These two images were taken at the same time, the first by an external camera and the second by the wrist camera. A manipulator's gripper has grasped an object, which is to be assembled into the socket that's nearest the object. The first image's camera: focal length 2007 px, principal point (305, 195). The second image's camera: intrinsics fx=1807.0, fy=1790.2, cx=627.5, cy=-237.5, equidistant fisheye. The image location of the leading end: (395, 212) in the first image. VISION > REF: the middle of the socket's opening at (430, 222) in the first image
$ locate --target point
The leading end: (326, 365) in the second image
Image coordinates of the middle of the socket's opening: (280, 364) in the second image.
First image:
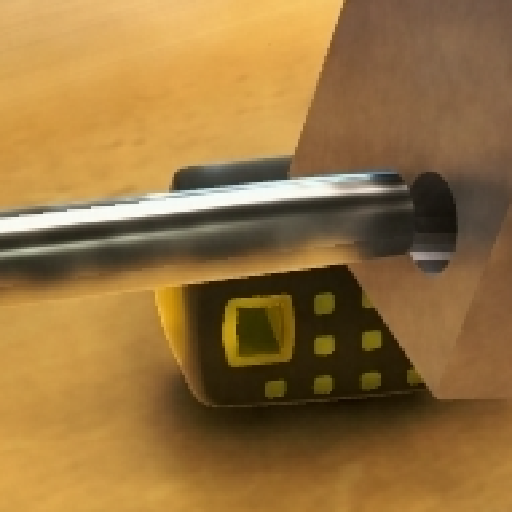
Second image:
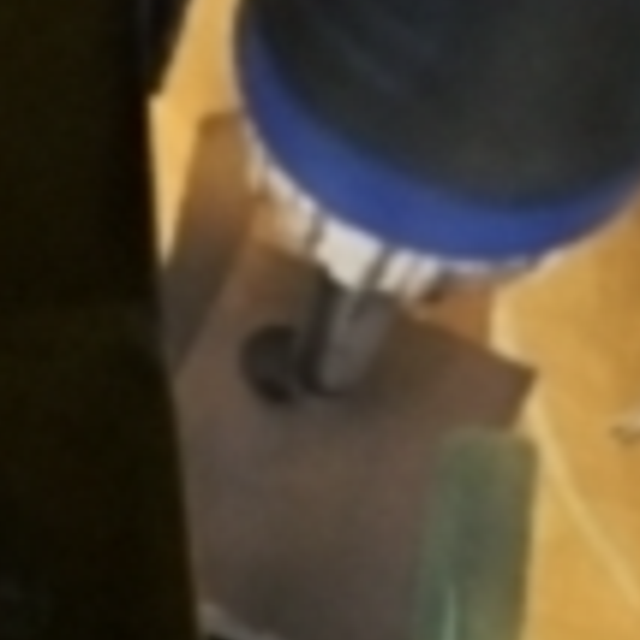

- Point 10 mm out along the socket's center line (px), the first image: (331, 221)
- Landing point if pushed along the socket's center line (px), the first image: (402, 212)
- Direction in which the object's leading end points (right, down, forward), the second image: [-0.28, 0.60, 0.75]
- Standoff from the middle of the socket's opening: 1 mm
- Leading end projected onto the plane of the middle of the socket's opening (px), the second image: (325, 367)
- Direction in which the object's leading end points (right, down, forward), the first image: [0.91, -0.09, 0.40]
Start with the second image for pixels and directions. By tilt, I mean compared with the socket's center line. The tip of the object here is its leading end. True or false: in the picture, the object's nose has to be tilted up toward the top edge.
True
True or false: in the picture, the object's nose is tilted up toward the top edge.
False
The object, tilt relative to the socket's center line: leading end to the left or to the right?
Left
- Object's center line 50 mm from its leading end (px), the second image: (406, 187)
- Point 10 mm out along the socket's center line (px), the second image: (286, 346)
